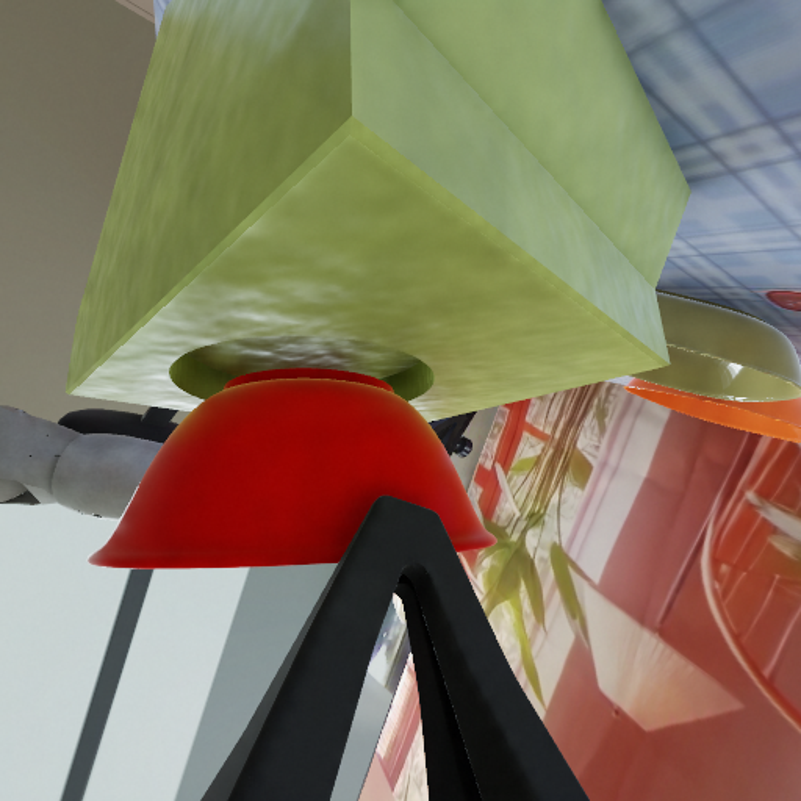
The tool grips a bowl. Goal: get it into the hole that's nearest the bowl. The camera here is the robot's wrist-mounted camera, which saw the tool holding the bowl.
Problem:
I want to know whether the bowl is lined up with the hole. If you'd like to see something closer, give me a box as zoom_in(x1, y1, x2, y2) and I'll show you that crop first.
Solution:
zoom_in(140, 250, 570, 680)
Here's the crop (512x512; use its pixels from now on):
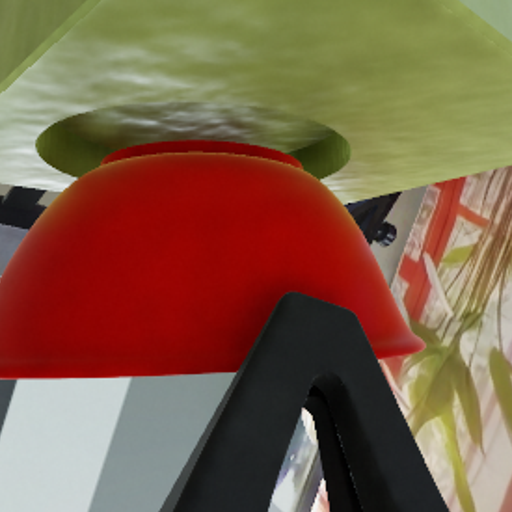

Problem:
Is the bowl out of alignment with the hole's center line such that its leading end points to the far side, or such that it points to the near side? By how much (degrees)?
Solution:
Near side, 0.6°

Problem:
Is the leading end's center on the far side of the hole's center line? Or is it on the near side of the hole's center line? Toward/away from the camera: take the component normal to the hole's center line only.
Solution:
Far side

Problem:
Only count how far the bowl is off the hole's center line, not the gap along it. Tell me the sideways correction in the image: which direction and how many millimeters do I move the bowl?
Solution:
Left, 0.8 mm

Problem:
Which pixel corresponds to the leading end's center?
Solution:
[205, 171]

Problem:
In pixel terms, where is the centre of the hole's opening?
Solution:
[202, 161]

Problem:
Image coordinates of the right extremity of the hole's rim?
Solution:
[346, 163]

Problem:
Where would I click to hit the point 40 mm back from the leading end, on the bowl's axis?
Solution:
[202, 321]

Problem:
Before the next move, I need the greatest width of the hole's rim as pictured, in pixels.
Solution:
314 px

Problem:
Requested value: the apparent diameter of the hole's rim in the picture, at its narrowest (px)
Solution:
94 px

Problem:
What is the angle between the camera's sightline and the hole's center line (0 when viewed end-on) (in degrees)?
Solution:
72.9°

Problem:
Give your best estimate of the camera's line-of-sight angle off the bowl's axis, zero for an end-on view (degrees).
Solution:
74.6°

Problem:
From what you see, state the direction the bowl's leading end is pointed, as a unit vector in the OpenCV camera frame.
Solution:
[-0.03, -0.97, 0.25]

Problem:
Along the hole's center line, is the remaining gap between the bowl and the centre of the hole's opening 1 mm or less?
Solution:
Yes

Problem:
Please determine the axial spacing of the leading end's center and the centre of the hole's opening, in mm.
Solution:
0.9 mm

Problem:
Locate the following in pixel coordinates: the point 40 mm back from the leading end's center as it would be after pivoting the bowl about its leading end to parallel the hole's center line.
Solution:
[203, 321]

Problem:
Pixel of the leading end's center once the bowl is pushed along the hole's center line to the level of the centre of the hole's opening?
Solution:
[205, 168]

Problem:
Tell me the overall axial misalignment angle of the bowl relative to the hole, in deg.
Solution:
0.7°
